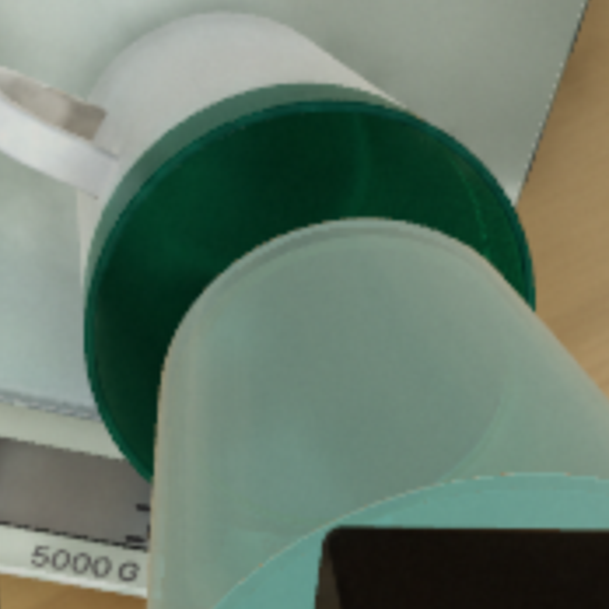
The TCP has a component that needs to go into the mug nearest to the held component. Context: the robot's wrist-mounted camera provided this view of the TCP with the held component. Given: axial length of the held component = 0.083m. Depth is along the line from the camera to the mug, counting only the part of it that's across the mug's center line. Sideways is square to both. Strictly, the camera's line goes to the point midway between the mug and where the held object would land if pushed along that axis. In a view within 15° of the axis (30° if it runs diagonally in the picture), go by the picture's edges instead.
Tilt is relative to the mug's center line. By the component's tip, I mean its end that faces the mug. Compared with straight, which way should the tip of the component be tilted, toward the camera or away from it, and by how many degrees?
Away from the camera, 8°
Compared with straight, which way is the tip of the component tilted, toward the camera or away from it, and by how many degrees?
Toward the camera, 8°
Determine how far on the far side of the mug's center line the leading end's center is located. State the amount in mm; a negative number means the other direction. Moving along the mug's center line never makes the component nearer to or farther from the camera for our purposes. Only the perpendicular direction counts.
0
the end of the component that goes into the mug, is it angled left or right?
right
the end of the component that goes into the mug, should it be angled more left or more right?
left
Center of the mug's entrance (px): [317, 325]
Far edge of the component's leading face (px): [418, 500]
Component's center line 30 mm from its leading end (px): [392, 512]
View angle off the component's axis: 37°
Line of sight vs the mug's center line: 27°
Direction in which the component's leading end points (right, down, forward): [-0.16, -0.38, 0.91]
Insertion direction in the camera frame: [-0.20, -0.22, 0.96]
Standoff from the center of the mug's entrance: 19 mm
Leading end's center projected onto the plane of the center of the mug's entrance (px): [316, 326]
